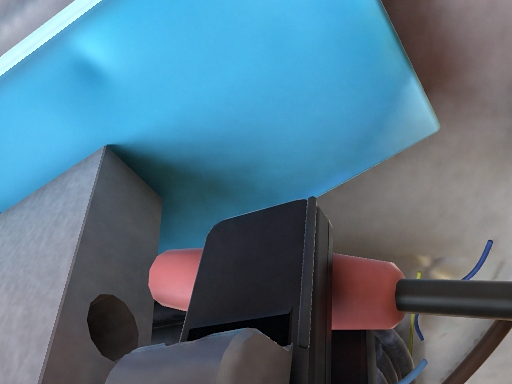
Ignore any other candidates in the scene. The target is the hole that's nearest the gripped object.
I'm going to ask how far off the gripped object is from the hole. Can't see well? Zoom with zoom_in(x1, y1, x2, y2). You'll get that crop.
zoom_in(30, 190, 210, 370)
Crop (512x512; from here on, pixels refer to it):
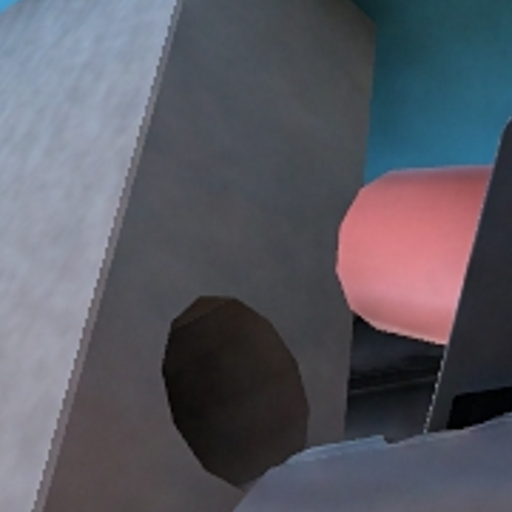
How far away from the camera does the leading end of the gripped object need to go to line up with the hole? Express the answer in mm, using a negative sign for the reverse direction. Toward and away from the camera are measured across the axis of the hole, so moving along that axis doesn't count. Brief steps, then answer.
Leading end at (381, 248), hole at (240, 390)
Gap along the axis ≈ 13.2 mm
Pushed straight in, it lands at (249, 318)
Its miss has a component of 38.6 px away from the camera
Scale that way ≈ 8.5 px/mm
Offset = 38.6 / 8.5 = 4.5 mm
Answer: -4.5
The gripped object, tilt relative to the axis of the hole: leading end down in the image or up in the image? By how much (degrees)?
up, 21°
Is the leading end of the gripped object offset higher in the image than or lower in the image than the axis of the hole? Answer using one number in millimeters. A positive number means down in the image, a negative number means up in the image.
-4.5
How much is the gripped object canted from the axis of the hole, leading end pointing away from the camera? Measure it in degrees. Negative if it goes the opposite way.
+21
